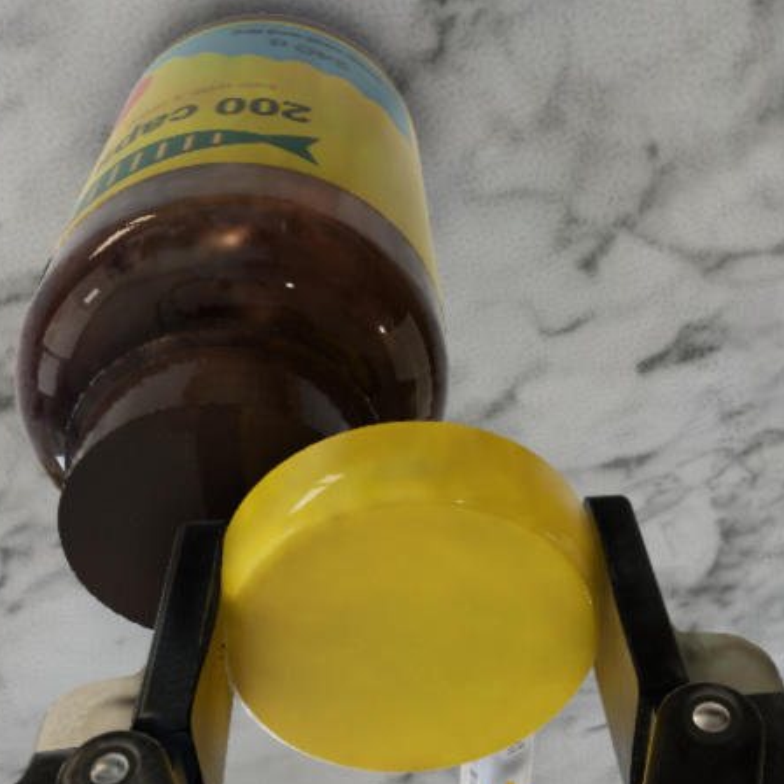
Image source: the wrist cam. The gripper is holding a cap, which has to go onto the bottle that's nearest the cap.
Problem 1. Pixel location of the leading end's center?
(409, 572)

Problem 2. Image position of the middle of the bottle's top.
(219, 530)

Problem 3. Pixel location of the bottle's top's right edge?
(376, 530)

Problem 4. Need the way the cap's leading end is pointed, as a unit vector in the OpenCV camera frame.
[-0.10, -0.47, 0.88]

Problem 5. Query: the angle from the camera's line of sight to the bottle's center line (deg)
41.7

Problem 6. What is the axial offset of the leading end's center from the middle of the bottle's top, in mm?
12

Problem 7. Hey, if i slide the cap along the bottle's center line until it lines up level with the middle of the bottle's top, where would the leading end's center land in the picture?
(405, 517)

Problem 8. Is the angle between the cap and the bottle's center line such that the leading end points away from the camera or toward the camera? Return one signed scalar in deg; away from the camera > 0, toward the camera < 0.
+0.4

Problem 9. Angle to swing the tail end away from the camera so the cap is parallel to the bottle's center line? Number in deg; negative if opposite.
+0.4

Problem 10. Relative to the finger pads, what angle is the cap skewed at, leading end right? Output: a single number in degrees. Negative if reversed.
-0.1

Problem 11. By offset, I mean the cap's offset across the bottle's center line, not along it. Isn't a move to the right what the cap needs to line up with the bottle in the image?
No
